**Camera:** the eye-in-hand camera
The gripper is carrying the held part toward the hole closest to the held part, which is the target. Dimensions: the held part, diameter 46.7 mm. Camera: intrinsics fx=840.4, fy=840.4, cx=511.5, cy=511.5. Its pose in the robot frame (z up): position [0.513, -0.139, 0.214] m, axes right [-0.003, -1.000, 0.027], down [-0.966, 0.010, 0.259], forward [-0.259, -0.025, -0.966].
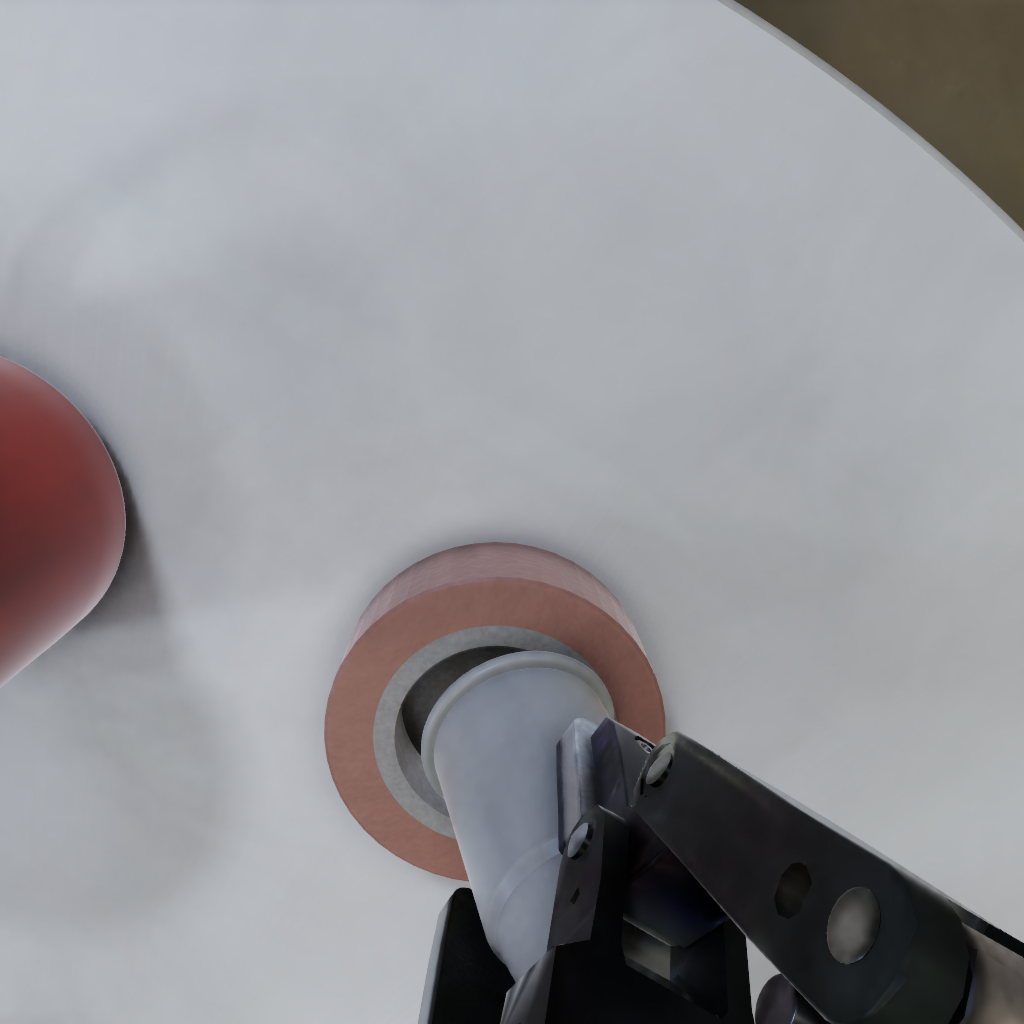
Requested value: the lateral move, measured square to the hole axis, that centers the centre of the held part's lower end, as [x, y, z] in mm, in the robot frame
[-6.2, 5.1, 0.0]
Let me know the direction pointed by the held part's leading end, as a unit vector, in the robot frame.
[0.16, 0.22, -0.96]
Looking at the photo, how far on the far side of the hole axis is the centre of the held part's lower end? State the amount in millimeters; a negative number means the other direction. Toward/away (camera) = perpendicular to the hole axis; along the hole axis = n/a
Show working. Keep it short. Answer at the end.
Leading end at (517, 730), hole at (495, 739)
Gap along the axis ≈ 7.0 mm
Pushed straight in, it lands at (516, 716)
Its miss has a component of 22.2 px nearer to the camera
Scale that way ≈ 3.66 px/mm
Offset = 22.2 / 3.66 = 6.1 mm
So: -6.1
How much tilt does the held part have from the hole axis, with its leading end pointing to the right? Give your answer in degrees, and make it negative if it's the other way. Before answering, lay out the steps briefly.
Leading end at (517, 730)
20 mm back along its center line: (540, 789)
If it were straight, that would be at (520, 778)
The difference has a component of 20.3 px to the right
At about 4.65 px/mm, that's 20.3 / 4.65 = 4.4 mm
Its rear end leans asin(4.4 / 20) = 13° that way, so its leading end points to the left
So: -13
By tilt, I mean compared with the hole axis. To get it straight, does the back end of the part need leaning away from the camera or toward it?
Toward the camera
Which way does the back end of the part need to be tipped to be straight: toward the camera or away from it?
The back end needs to be tipped toward the camera.
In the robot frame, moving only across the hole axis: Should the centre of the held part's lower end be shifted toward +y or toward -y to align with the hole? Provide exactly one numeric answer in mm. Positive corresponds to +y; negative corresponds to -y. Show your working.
Move to the right ≈ -5.2 mm, along [0.03, -1.00, 0.00]
Move further from the camera ≈ 6.1 mm, along [-1.00, -0.03, 0.00]
y: -5.2 × -1.0 + 6.1 × -0.03 = 5.0 mm
So: 5.0
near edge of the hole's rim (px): (491, 645)
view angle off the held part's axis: 42°
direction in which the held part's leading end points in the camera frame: [-0.25, -0.40, 0.88]
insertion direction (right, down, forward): [-0.03, -0.26, 0.97]
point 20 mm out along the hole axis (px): (496, 785)
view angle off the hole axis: 30°
